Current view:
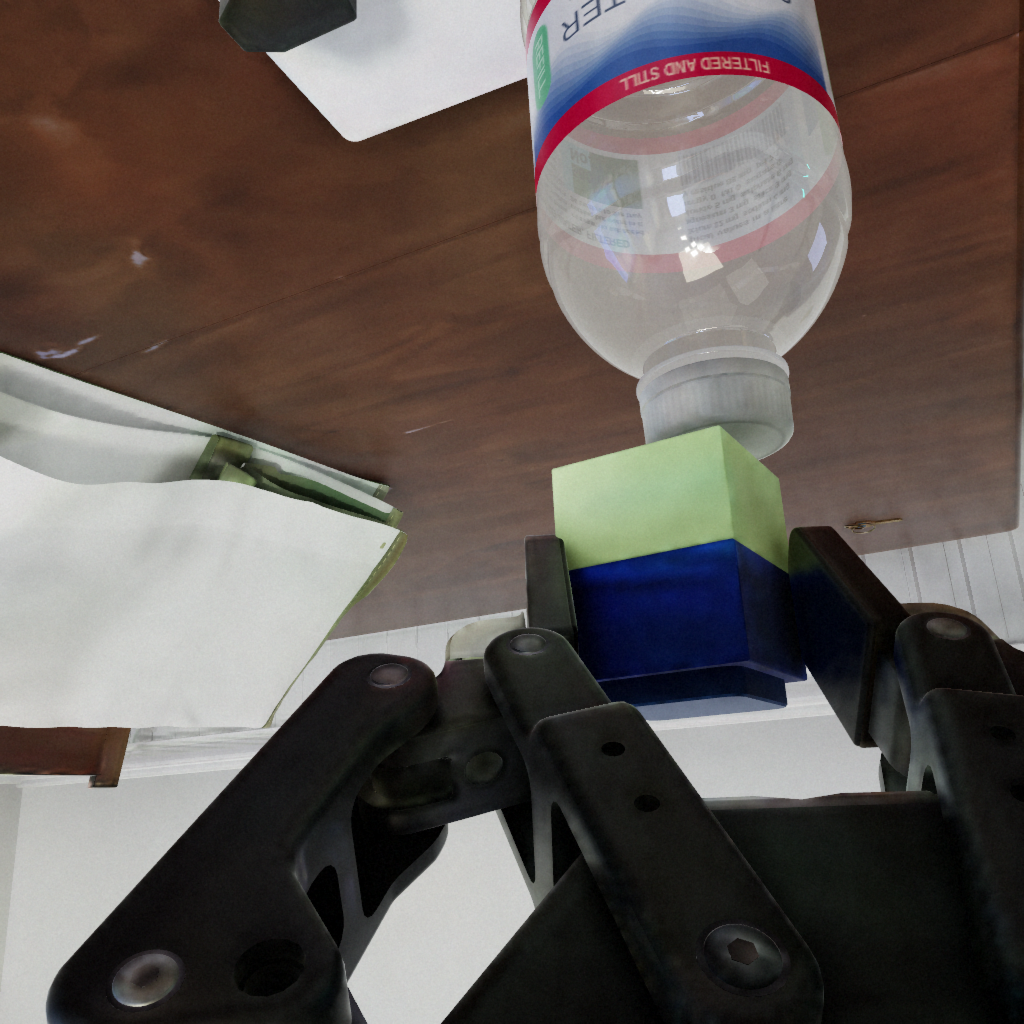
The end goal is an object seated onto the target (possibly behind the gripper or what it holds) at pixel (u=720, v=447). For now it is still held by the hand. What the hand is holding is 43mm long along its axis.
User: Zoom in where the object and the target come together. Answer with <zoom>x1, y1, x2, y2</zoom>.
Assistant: <zoom>370, 290, 860, 780</zoom>
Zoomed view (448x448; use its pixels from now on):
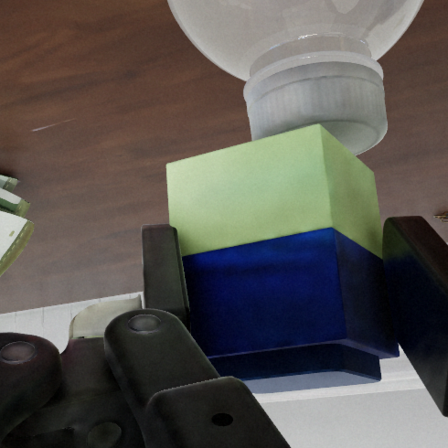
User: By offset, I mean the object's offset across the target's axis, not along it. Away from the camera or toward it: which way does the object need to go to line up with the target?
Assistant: away
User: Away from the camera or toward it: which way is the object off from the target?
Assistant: toward
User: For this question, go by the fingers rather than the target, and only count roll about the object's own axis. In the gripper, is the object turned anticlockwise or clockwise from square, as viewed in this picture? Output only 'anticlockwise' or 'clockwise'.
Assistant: anticlockwise
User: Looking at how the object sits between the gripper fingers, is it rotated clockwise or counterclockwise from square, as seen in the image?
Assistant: Counterclockwise
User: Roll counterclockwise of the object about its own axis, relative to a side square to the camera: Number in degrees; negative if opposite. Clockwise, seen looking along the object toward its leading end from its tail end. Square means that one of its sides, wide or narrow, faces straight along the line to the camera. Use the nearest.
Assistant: 21
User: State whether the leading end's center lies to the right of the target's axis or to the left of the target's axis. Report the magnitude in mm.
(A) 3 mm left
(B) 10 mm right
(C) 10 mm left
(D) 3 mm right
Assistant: C
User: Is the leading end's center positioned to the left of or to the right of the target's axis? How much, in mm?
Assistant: left, 10 mm
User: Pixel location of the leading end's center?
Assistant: (272, 167)
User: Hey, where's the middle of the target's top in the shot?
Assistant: (320, 143)
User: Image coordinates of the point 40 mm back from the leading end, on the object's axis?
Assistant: (293, 367)
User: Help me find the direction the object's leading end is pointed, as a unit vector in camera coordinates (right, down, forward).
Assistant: [-0.04, -0.95, 0.32]
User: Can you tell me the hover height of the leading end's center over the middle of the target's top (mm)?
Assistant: 6 mm
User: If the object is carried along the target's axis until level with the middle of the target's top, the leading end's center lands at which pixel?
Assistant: (269, 139)
